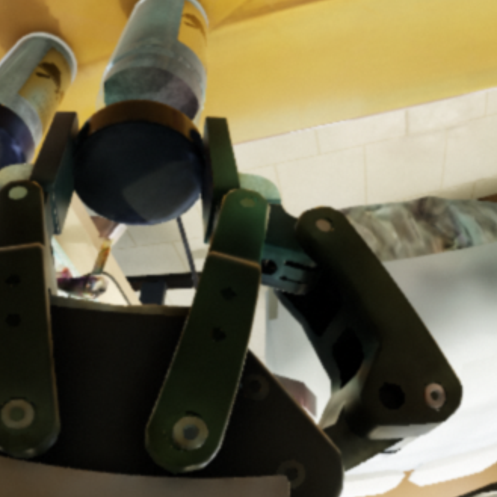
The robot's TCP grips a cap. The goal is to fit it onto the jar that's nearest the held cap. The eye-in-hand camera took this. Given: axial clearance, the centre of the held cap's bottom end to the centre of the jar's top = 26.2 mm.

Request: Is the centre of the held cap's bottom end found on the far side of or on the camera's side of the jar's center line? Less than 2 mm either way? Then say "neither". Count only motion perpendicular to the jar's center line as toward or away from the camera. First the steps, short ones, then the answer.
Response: Leading end at [139, 155], jar at [150, 101]
Gap along the axis ≈ 26.2 mm
Pushed straight on, it lands at [149, 112]
Its miss has a component of 11.2 px away from the camera
Scale that way ≈ 2.15 px/mm
Offset = 11.2 / 2.15 = 5.2 mm
Answer: far side
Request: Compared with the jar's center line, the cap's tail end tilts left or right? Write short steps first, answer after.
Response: Leading end at [139, 155]
10 mm back along its center line: [138, 174]
If it were straight, that would be at [134, 174]
The difference has a component of 3.5 px right
At about 3.08 px/mm, that's 3.5 / 3.08 = 1.1 mm
Its tail end leans asin(1.1 / 10) = 6° that way, so its leading end points left
Answer: right
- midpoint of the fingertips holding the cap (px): [140, 136]
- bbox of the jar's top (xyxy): [103, 58, 198, 139]
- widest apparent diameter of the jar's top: 95 px
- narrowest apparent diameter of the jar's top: 79 px
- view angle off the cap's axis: 38°
